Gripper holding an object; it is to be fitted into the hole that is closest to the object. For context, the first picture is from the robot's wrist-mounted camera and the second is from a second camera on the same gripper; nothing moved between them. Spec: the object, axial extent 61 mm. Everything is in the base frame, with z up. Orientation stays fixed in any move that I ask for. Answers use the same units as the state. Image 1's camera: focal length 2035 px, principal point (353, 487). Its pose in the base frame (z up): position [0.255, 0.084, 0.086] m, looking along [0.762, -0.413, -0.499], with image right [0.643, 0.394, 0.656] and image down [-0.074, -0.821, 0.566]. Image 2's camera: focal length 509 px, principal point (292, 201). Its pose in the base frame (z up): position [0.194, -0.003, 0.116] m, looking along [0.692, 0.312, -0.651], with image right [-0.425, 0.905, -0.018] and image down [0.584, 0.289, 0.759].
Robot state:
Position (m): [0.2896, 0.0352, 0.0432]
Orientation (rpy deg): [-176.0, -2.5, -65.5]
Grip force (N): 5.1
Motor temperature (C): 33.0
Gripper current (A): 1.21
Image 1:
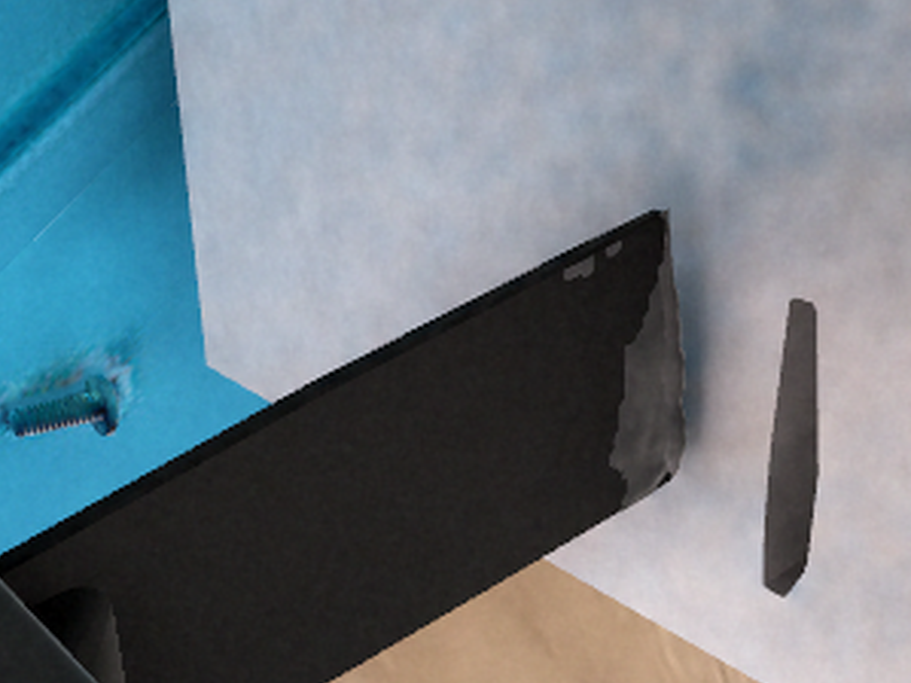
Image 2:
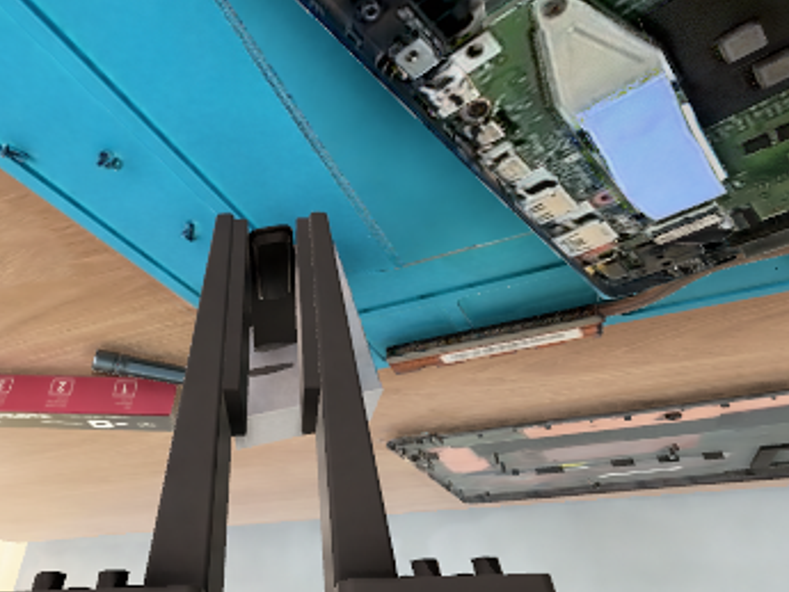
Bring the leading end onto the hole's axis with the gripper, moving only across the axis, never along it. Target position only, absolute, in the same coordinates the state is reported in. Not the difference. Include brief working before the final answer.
Now at [0.2896, 0.0352, 0.0432]
Move by [0.0009, -0.0020, 0.0067]
x: 0.2896 + 0.0009 = 0.2905
y: 0.0352 - 0.0020 = 0.0332
z: 0.0432 + 0.0067 = 0.0499
Final answer: [0.2905, 0.0332, 0.0499]
